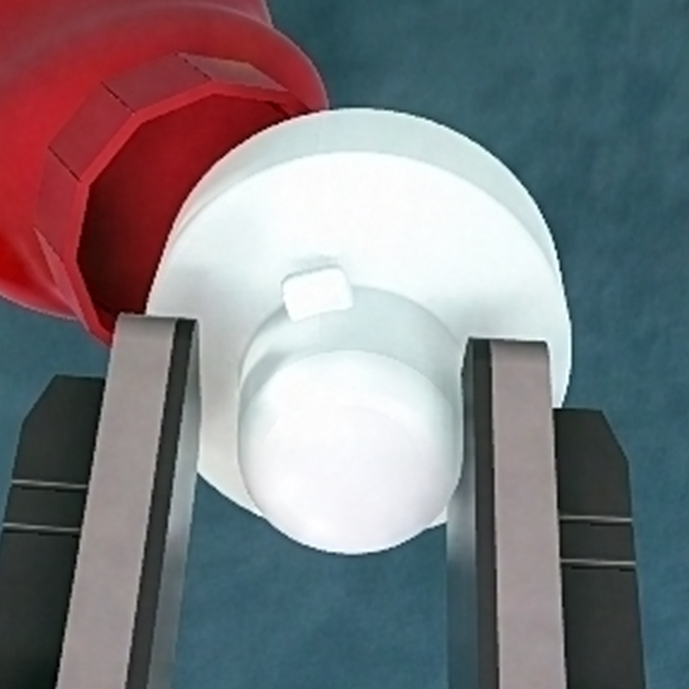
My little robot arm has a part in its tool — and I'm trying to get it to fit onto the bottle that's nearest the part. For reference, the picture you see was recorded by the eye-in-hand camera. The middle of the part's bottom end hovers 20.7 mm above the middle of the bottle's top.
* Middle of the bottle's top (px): (219, 237)
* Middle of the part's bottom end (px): (360, 297)
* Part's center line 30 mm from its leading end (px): (351, 436)
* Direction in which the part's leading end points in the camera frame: [0.03, -0.42, 0.91]
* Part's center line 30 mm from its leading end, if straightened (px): (496, 418)
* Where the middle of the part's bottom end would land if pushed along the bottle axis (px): (286, 231)
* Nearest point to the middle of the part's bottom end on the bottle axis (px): (288, 305)
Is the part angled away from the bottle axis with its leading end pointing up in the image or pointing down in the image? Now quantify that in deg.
Up, 1°
